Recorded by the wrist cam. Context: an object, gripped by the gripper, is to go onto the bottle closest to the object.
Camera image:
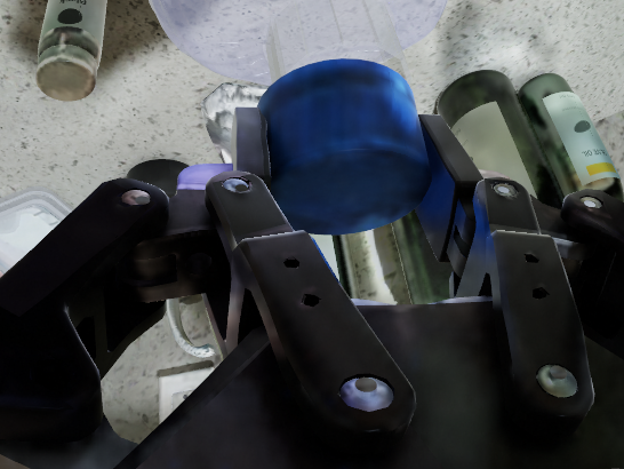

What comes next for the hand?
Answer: Swing the object's back end 5 degrees right and 3 degrees closer to the camera, pivoting on its leading end. Move the object 3.6 mm right and 3.4 mm closer to the camera. Then guide it straight on.
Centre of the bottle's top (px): (344, 92)
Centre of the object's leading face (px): (334, 108)
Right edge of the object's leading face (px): (413, 93)
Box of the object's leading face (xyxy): [255, 55, 412, 152]
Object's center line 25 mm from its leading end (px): (345, 192)
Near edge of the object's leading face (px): (320, 58)
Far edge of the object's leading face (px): (346, 150)
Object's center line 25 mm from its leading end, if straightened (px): (353, 187)
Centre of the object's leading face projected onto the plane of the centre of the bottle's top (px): (333, 103)
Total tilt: 6 degrees
